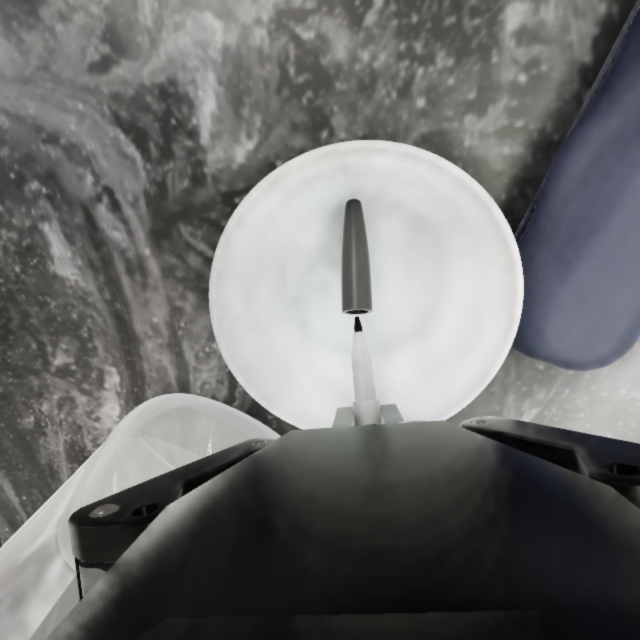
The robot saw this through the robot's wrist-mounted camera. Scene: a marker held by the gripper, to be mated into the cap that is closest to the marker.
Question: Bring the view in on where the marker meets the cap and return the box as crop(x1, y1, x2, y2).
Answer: crop(300, 290, 400, 390)
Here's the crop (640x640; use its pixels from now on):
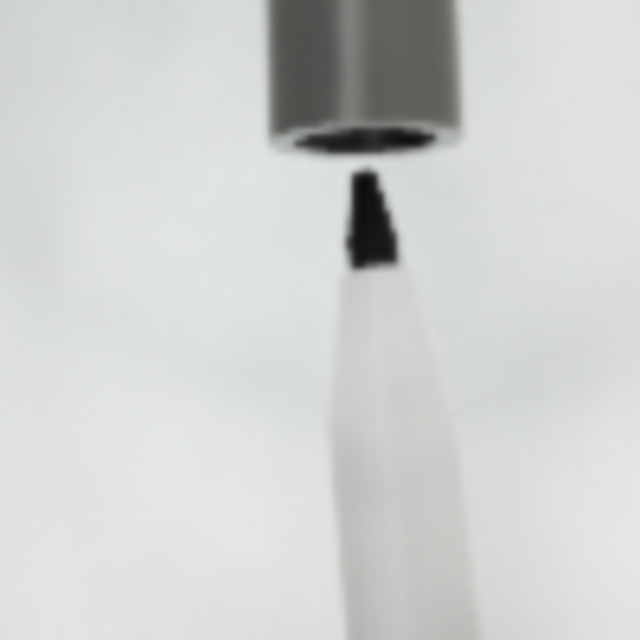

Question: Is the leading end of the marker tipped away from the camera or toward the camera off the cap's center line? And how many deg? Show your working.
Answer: If it were straight, the marker would be seen about 80° from end-on
It's seen about 79° from end-on
Its tail end leans 80 - 79 = 1° toward the camera, so its leading end points away from the camera
So: away, 1 degree

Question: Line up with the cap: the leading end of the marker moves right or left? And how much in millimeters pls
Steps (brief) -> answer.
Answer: Leading end at (363, 166), cap at (366, 140)
Gap along the axis ≈ 1.7 mm
Pushed straight in, it lands at (363, 141)
Its miss has a component of 3.4 px left
Scale that way ≈ 15.34 px/mm
Offset = 3.4 / 15.34 = 0.2 mm
So: right, 0.2 mm

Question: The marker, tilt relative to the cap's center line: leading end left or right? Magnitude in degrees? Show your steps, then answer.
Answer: Leading end at (363, 166)
30 mm back along its center line: (413, 629)
If it were straight, that would be at (379, 631)
The difference has a component of 33.8 px right
At about 15.82 px/mm, that's 33.8 / 15.82 = 2.1 mm
Its tail end leans asin(2.1 / 30) = 4° that way, so its leading end points left
So: left, 4 degrees
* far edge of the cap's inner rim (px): (366, 153)
